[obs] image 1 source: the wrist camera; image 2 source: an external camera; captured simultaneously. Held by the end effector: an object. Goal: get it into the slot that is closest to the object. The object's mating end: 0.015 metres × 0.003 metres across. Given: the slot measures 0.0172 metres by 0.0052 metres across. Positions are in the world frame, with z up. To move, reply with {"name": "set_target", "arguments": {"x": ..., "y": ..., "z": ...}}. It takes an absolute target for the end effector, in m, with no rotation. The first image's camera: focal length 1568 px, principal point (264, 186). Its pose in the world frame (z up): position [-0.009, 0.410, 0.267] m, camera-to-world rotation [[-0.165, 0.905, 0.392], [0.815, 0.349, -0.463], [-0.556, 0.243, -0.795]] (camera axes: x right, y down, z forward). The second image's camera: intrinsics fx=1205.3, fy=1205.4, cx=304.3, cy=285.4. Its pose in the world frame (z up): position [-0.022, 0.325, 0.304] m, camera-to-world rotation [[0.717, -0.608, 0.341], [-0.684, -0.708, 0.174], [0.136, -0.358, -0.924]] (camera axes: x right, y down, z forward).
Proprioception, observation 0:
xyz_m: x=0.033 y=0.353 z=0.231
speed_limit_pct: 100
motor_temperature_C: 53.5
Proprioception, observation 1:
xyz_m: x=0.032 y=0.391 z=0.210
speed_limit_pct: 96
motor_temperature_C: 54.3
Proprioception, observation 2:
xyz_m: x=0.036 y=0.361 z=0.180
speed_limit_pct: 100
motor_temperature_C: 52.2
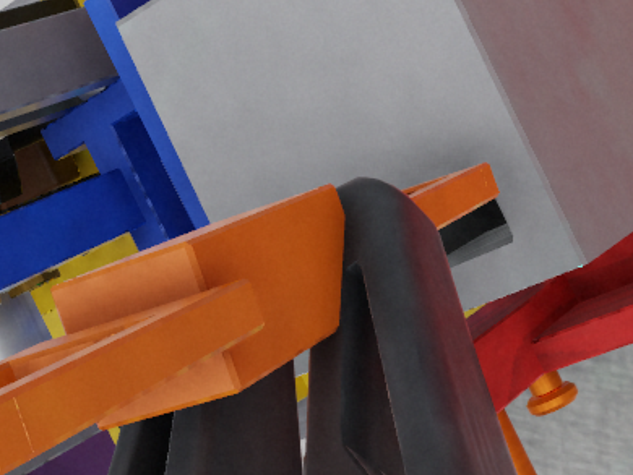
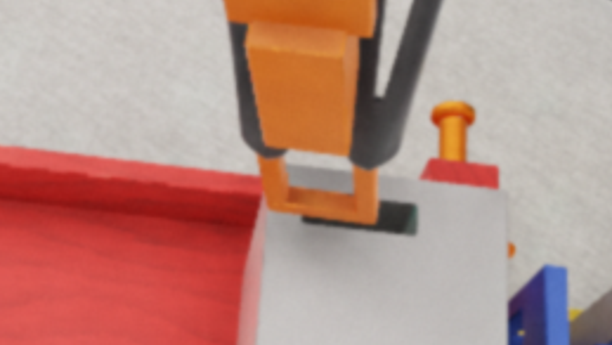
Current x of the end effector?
0.036
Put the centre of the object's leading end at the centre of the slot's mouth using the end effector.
{"name": "set_target", "arguments": {"x": 0.044, "y": 0.359, "z": 0.171}}
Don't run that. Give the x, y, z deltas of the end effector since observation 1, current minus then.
x=0.004 y=-0.030 z=-0.030
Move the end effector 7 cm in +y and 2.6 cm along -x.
{"name": "set_target", "arguments": {"x": 0.010, "y": 0.431, "z": 0.180}}
